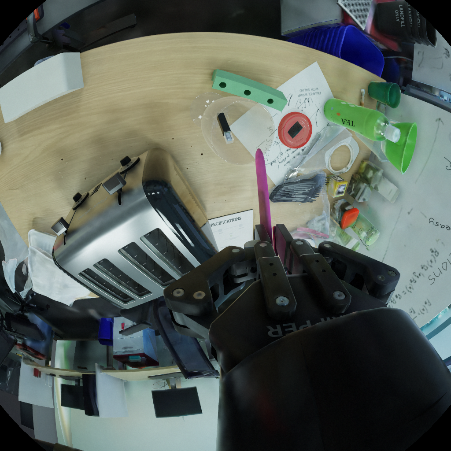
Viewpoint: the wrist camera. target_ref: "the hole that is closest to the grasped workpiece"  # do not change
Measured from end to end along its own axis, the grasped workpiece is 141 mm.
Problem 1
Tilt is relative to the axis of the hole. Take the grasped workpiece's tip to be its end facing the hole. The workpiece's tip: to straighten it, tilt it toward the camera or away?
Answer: Away, by 13°.
